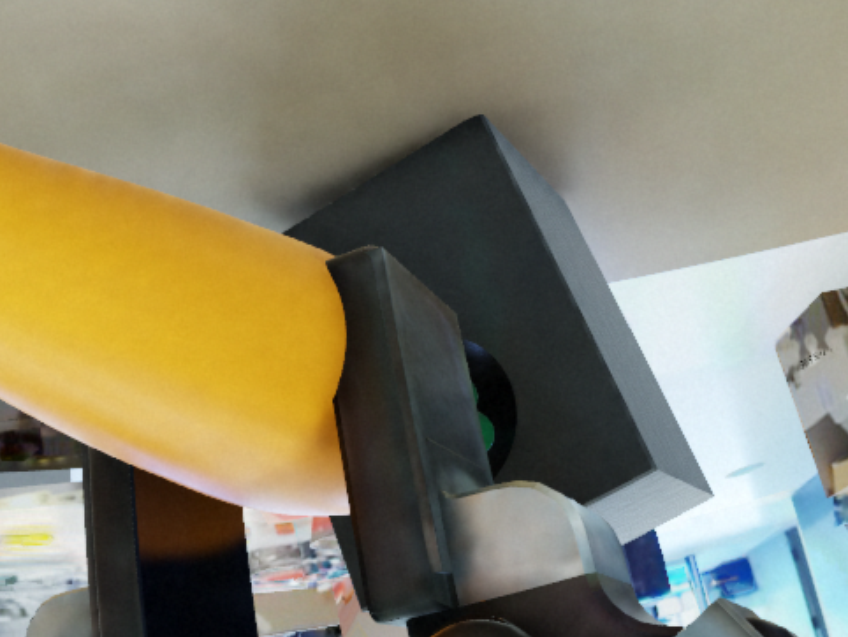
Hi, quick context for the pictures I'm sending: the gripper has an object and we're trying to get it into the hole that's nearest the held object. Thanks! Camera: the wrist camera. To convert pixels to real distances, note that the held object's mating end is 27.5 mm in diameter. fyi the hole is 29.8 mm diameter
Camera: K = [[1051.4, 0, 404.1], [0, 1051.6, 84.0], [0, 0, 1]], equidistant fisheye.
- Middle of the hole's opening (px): (431, 422)
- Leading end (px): (435, 433)
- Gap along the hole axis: 3.2 mm
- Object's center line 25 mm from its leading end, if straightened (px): (358, 404)
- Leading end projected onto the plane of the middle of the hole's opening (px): (444, 436)
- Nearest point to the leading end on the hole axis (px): (423, 419)
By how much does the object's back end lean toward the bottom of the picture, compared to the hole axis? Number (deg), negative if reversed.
0
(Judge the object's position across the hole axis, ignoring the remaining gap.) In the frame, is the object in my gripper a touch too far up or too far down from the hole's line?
down
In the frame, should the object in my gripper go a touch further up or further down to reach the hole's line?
up
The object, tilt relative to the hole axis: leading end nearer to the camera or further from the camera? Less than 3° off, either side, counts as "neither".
Further
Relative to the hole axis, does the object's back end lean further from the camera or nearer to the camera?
Nearer
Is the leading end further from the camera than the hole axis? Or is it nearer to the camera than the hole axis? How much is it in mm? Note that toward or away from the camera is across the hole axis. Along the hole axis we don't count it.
3.0 mm nearer
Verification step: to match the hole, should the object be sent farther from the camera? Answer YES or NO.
YES
